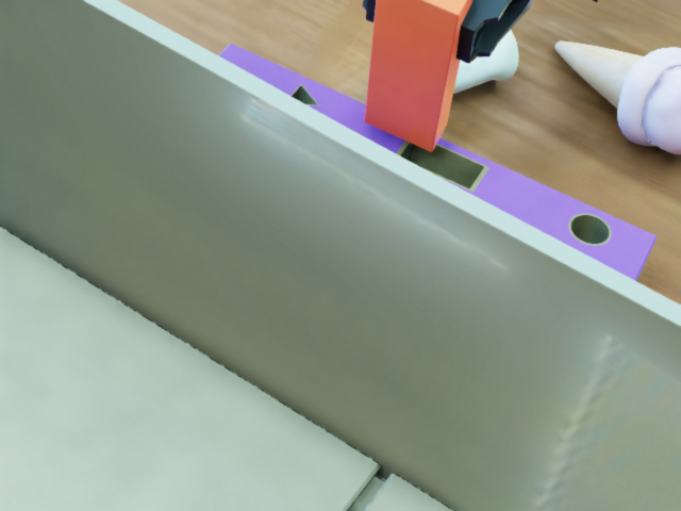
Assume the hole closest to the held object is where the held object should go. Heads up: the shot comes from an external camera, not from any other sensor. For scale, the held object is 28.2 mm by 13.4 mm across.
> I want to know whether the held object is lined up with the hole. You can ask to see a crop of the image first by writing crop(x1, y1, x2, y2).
crop(270, 0, 600, 330)
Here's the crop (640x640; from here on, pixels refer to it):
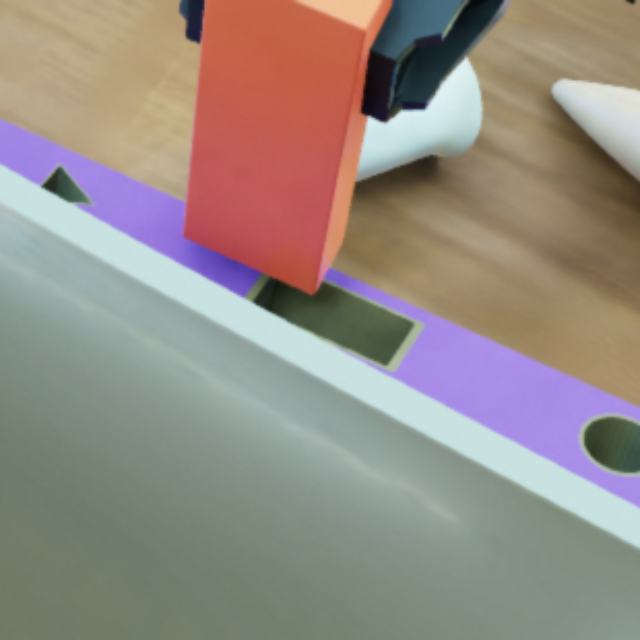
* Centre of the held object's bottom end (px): [262, 240]
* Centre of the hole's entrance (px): [333, 313]
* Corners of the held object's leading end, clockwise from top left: [211, 184], [343, 243], [313, 297], [181, 237]
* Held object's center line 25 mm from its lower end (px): [272, 171]
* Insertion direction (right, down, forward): [-0.14, 0.66, 0.74]
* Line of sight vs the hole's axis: 47°
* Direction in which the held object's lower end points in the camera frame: [-0.03, 0.42, 0.91]
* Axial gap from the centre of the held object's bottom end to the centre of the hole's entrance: 4.1 mm
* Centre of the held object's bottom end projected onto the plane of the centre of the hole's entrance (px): [258, 255]
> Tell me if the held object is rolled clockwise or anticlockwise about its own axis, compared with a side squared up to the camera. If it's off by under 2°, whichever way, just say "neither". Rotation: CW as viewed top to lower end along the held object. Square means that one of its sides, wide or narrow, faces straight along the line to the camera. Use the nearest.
Clockwise
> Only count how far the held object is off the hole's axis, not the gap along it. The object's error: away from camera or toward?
Away from the camera.
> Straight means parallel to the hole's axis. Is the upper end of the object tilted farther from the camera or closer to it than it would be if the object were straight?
closer
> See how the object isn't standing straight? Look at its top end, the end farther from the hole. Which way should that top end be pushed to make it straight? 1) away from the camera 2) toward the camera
1
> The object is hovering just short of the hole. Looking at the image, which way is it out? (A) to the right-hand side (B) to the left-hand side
B
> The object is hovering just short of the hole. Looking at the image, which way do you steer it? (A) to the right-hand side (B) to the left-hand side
A
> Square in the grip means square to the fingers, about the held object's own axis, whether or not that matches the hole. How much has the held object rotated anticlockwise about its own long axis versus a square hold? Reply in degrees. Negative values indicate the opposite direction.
-1
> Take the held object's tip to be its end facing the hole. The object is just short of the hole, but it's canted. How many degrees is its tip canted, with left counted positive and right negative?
-2°
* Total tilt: 18°
